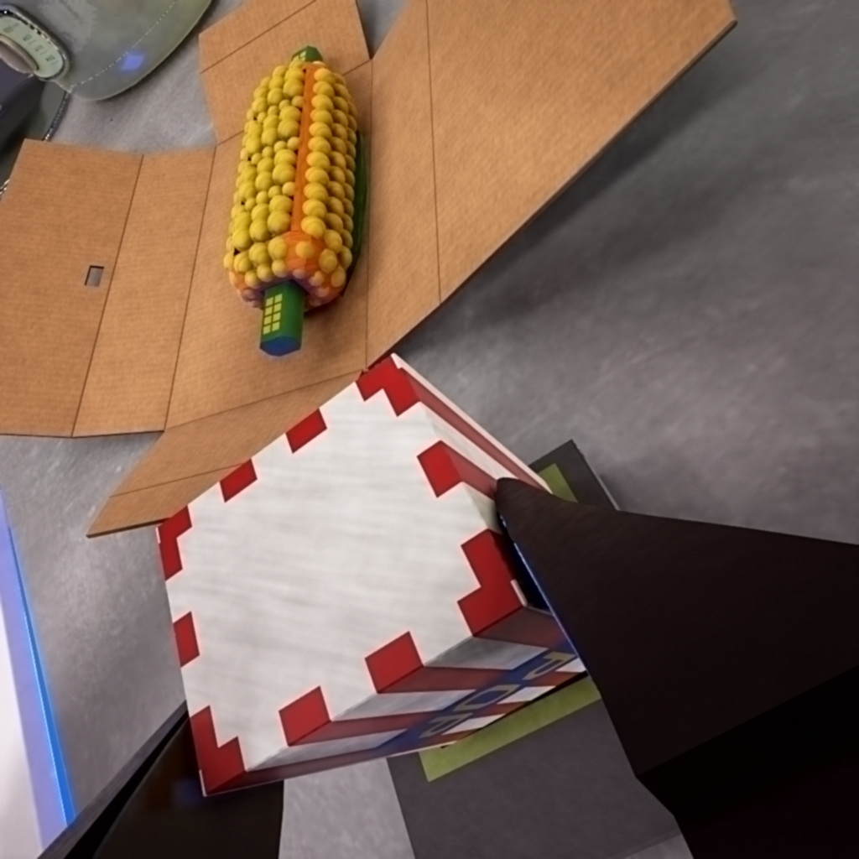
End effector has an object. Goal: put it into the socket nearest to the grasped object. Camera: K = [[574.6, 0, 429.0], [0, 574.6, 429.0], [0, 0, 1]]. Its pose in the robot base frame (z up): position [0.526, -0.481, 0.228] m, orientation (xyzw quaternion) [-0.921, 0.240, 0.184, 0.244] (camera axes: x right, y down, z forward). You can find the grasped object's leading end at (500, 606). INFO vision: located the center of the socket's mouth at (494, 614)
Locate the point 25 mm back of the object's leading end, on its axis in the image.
(470, 599)
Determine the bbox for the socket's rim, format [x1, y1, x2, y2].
[384, 490, 634, 749]
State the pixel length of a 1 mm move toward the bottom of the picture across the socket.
3.2
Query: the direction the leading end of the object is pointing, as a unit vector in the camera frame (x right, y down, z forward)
[0.44, 0.34, 0.83]
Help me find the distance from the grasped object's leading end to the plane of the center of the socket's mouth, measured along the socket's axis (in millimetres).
6.8
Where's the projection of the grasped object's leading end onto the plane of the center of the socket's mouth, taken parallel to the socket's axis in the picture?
(507, 609)
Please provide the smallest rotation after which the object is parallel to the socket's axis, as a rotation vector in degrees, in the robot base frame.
[-2, 0, 0]
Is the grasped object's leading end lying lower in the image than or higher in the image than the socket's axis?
higher
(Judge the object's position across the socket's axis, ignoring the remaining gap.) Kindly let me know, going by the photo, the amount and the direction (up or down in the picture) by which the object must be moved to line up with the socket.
Down, 2.7 mm
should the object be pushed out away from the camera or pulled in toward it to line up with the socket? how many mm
pushed out away from the camera, 3.9 mm
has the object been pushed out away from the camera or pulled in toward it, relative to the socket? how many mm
pulled in toward the camera, 3.9 mm
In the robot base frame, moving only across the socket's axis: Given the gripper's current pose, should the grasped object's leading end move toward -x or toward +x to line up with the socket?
-x
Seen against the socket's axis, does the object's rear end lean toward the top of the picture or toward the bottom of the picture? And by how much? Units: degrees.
1° down
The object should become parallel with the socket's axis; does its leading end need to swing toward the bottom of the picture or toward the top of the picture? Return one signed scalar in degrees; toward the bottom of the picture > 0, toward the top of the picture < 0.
1
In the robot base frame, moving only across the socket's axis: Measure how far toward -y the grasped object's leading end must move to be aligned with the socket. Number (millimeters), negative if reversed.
-0.5
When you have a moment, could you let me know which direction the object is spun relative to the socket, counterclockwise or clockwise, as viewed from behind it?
Counterclockwise
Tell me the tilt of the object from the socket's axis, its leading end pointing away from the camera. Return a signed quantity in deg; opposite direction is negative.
1
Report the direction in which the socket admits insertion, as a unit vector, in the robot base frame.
[0.00, 0.00, -1.00]
